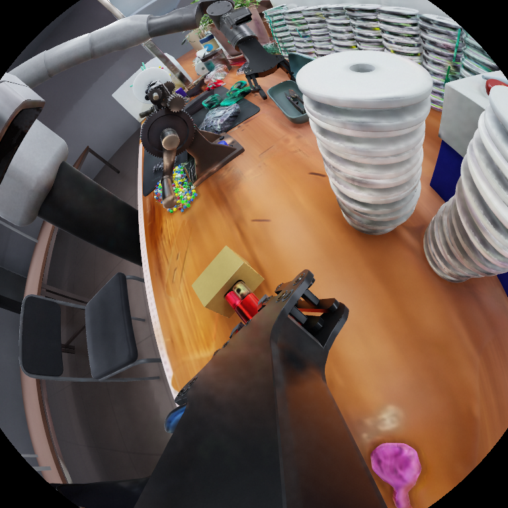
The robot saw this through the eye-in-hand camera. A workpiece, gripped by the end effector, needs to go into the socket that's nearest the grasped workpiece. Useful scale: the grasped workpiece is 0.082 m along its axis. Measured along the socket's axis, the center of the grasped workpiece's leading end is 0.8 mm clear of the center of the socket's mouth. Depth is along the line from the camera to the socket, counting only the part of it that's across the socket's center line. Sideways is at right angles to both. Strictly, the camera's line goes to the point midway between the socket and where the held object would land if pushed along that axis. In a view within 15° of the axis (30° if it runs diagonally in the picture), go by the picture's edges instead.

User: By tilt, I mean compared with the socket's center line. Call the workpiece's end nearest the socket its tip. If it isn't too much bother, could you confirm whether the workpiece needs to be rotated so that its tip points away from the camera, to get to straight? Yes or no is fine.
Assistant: Yes

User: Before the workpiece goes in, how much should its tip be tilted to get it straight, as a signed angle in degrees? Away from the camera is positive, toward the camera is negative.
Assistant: +5°

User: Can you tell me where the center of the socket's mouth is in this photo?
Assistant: (234, 290)

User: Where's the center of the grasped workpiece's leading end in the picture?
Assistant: (234, 290)

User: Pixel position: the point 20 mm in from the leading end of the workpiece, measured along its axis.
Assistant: (246, 305)

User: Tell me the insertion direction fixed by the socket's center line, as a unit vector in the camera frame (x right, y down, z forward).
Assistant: [-0.54, -0.45, 0.71]

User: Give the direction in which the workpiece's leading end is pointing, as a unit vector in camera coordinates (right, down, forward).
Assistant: [-0.56, -0.51, 0.65]

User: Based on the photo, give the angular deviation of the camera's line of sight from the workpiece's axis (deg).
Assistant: 53

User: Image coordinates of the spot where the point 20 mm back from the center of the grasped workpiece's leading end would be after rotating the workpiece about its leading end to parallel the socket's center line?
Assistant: (246, 304)

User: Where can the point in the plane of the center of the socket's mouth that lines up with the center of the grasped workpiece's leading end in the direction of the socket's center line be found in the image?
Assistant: (233, 289)
